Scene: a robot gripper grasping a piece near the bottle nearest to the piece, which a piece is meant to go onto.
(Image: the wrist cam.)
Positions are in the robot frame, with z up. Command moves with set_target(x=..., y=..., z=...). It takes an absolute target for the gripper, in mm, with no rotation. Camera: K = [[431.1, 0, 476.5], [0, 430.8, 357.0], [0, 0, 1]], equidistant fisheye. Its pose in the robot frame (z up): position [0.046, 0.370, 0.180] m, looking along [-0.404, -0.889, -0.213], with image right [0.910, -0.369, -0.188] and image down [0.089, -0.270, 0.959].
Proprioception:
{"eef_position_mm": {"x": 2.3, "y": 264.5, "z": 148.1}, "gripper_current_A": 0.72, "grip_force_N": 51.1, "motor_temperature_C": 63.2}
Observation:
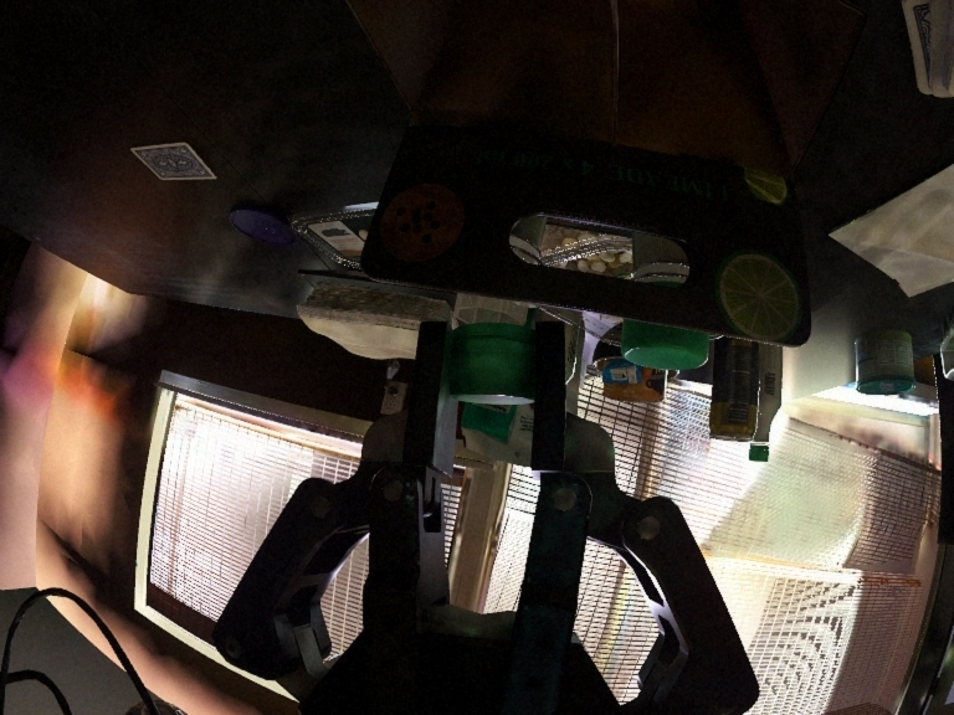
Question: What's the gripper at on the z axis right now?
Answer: 148.1
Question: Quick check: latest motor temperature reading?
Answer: 63.2 C
